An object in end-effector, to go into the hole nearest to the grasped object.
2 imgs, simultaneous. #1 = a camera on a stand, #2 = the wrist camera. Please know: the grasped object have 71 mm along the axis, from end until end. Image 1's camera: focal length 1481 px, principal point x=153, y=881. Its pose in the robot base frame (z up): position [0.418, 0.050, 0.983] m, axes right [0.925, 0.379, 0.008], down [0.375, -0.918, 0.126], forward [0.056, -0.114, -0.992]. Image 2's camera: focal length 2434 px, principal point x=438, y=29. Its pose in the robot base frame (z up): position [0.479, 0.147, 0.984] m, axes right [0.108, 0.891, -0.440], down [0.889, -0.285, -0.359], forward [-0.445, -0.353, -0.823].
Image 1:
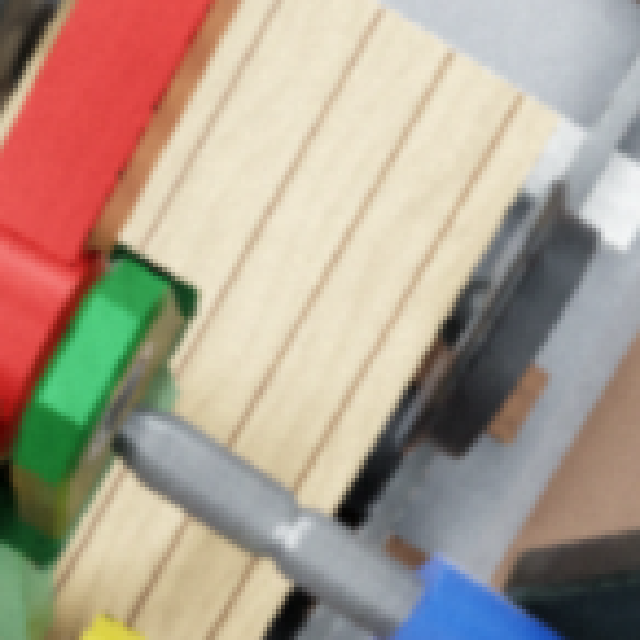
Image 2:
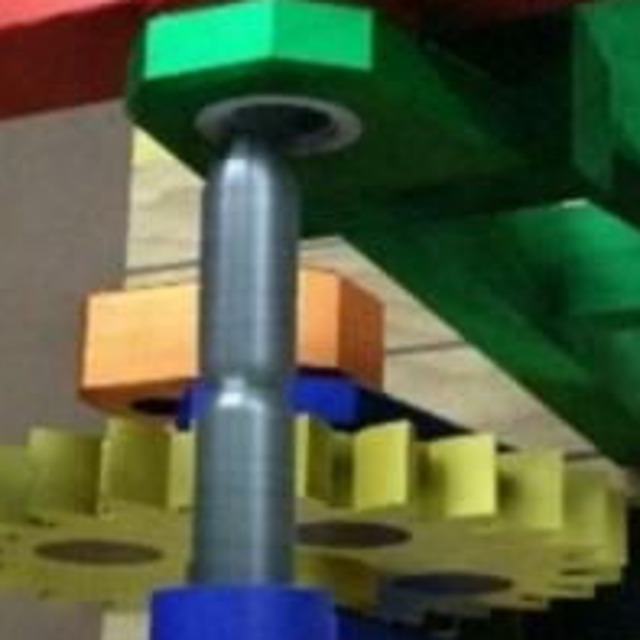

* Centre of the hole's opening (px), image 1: x=120, y=400
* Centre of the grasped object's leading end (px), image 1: x=121, y=424
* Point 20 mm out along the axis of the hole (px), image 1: x=308, y=512
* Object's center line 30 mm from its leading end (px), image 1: x=390, y=602
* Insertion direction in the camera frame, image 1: [-0.87, -0.49, -0.08]
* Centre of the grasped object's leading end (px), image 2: x=251, y=141
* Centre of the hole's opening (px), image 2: x=278, y=124
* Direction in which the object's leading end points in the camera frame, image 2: [0.00, -0.96, 0.29]
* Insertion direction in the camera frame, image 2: [0.01, -0.92, 0.39]
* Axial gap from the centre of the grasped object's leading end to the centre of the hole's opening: 0.12 cm
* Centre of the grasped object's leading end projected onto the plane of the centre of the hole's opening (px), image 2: x=252, y=125
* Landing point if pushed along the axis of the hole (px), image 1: x=110, y=417

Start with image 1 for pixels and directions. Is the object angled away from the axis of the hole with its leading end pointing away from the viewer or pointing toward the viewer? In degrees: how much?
Toward, 5.2 degrees

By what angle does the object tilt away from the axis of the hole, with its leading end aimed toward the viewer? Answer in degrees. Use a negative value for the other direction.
5.2

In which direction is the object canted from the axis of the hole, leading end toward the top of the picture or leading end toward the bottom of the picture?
Up

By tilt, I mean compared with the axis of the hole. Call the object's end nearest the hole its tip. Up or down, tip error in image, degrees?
Up 2.8°

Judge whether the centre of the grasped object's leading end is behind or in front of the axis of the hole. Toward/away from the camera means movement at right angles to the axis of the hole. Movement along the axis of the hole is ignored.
In front

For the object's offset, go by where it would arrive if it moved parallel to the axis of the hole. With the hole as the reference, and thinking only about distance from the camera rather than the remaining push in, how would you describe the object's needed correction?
Further from the camera

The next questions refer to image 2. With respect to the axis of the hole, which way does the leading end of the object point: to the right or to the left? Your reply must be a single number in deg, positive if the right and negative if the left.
-1.1
